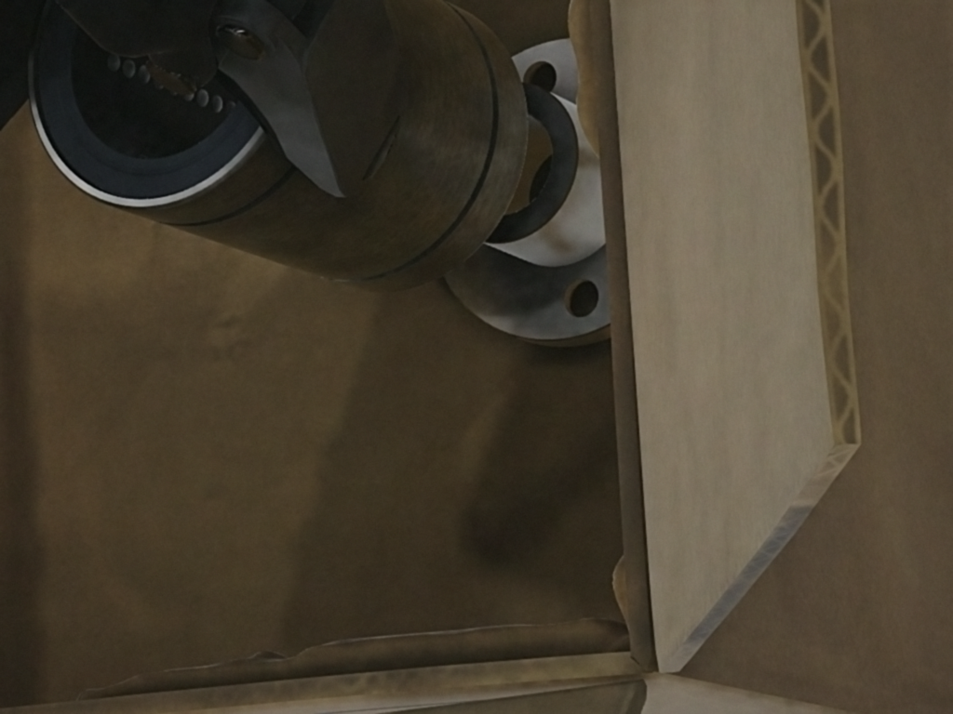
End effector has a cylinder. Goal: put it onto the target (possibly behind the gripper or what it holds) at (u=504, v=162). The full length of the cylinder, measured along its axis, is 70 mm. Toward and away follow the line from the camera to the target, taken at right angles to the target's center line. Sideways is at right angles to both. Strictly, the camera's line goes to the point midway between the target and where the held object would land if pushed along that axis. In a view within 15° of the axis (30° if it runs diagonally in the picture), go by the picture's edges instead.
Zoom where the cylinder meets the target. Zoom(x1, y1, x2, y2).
zoom(230, 0, 740, 510)
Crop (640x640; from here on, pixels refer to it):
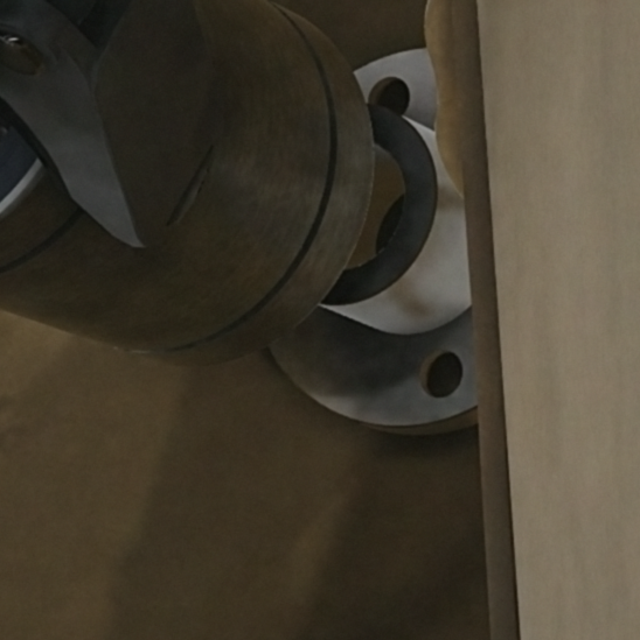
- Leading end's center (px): (211, 182)
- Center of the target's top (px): (344, 203)
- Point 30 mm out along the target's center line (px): (231, 151)
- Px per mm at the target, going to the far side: 6.2
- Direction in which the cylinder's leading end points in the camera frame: [0.50, 0.16, 0.85]
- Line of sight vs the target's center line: 33°
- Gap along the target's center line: 10.2 mm
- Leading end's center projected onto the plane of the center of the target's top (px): (249, 199)

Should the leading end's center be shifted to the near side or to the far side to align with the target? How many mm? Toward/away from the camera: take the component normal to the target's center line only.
Near side, 14.4 mm

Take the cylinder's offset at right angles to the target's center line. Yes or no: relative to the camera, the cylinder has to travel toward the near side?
Yes

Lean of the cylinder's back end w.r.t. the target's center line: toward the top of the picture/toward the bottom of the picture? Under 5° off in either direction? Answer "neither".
neither
